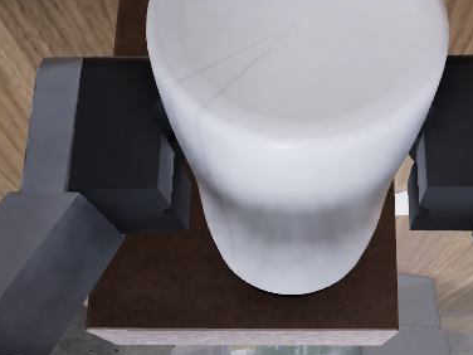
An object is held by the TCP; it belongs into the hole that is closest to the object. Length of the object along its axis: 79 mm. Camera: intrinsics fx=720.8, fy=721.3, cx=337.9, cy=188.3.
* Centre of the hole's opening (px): (291, 231)
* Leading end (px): (291, 226)
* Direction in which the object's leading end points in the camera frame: [-0.07, 0.32, 0.95]
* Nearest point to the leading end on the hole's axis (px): (292, 210)

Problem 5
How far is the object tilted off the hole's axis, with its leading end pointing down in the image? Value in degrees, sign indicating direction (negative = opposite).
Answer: 1

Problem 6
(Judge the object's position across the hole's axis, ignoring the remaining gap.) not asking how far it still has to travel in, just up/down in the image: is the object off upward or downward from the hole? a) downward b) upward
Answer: a

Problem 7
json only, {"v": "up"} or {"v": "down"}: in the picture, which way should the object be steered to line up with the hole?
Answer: {"v": "up"}

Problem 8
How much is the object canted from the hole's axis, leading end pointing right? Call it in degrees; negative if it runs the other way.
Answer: 0
